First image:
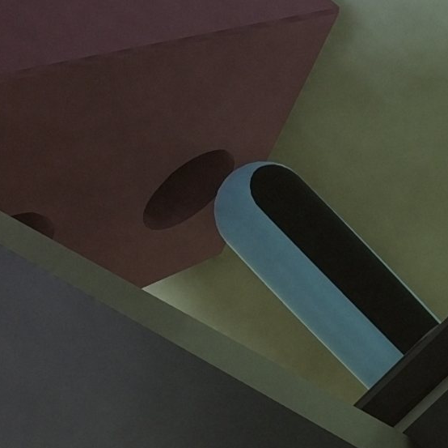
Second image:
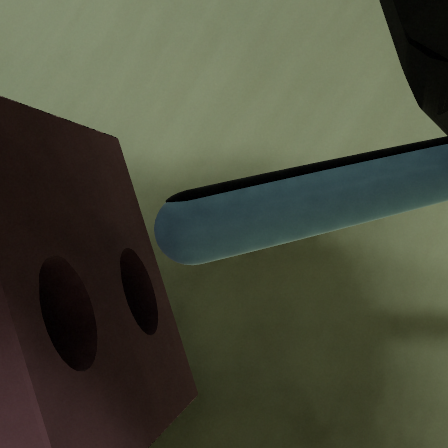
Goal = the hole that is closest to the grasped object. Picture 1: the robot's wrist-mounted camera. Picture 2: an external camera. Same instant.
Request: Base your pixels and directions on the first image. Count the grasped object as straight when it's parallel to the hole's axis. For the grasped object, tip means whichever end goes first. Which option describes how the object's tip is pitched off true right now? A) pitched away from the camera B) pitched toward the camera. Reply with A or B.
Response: B
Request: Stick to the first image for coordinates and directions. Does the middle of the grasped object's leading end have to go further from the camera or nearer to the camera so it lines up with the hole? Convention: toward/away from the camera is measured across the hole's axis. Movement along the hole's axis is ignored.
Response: further
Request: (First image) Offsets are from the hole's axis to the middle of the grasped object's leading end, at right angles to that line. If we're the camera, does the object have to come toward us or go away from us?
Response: away from us
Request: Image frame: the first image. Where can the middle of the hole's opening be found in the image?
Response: [190, 190]
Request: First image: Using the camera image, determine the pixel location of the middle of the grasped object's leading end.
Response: [231, 175]
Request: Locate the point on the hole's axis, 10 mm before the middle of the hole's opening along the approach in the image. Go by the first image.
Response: [230, 235]
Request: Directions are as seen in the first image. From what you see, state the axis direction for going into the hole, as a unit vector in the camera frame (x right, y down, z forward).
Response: [-0.63, -0.65, 0.43]
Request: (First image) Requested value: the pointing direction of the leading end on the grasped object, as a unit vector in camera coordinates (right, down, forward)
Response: [-0.66, -0.69, 0.29]
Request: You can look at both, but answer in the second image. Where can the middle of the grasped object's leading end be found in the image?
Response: [155, 236]
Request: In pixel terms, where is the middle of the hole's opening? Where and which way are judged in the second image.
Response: [139, 291]
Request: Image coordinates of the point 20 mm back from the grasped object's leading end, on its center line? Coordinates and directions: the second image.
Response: [267, 212]
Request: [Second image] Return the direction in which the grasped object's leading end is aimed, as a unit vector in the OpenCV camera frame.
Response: [-0.97, 0.20, 0.16]
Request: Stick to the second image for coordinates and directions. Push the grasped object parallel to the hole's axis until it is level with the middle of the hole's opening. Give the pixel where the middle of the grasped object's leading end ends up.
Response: [126, 246]
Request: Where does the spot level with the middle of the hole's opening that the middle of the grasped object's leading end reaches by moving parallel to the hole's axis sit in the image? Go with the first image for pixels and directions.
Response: [207, 150]
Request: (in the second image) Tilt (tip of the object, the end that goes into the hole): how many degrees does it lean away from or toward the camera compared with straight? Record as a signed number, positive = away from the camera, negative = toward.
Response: -6°
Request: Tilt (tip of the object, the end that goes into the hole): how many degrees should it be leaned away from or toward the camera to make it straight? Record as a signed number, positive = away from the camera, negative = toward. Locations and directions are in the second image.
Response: 6°
